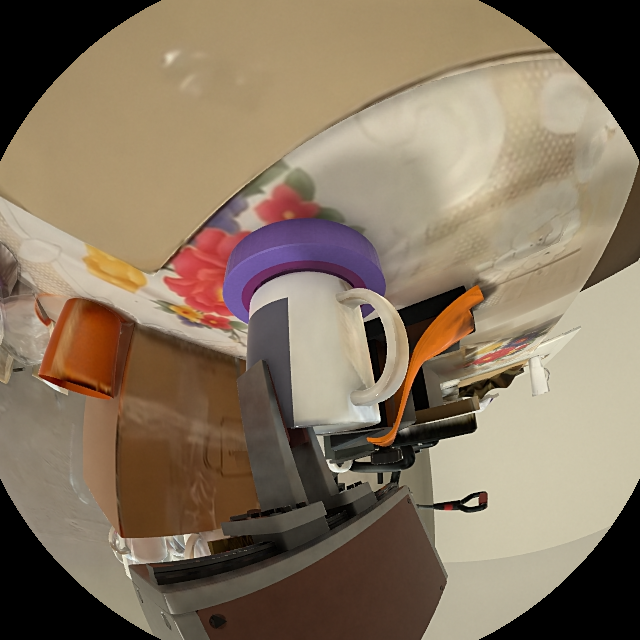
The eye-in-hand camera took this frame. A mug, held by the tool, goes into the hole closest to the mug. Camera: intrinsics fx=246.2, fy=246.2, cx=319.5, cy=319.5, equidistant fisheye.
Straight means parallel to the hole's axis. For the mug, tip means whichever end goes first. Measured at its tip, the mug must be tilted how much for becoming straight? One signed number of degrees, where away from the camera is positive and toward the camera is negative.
-2°
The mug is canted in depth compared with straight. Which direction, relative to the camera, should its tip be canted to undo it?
Toward the camera
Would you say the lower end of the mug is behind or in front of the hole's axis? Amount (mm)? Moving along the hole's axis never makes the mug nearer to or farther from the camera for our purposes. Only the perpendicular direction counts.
in front, 3.8 mm
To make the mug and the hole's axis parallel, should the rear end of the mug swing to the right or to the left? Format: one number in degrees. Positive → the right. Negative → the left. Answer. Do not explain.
-1
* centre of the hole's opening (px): [304, 302]
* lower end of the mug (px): [304, 302]
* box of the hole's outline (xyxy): [251, 268, 357, 325]
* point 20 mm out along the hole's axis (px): [305, 325]
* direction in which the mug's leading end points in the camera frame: [-0.09, -0.87, 0.49]
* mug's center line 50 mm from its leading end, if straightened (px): [307, 366]
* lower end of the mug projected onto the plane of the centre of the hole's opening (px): [303, 299]
